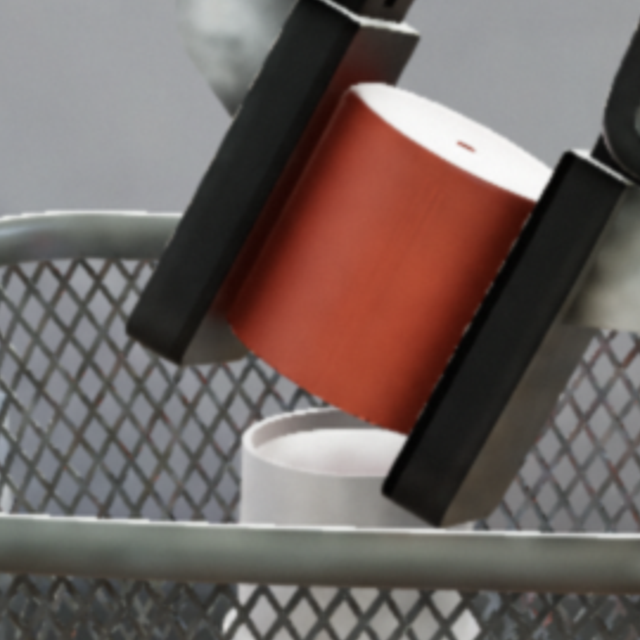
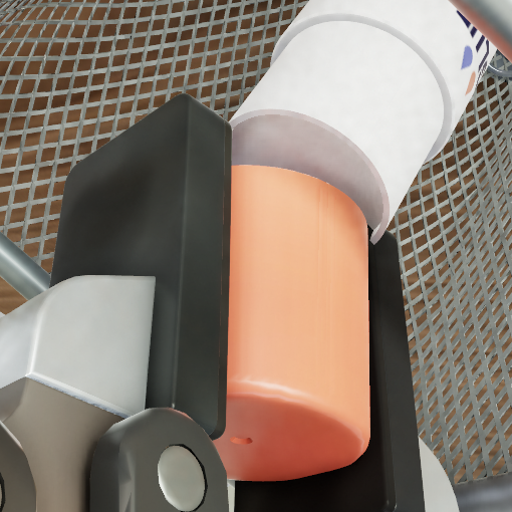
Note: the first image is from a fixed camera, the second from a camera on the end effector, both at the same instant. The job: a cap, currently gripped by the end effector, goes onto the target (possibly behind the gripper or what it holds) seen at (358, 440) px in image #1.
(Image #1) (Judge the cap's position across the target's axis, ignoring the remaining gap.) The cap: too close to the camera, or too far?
Too close
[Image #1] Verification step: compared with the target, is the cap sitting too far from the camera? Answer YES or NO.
NO
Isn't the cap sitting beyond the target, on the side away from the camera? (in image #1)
No
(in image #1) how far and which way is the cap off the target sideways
1.5 mm left
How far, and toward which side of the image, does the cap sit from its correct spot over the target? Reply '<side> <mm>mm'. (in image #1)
left 1.5mm
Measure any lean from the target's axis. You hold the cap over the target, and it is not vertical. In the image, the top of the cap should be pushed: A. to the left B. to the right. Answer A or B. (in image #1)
A
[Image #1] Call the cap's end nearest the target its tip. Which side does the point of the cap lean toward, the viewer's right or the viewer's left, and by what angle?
The viewer's left, 26°
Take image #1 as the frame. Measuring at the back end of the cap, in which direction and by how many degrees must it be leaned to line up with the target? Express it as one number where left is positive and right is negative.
+26°
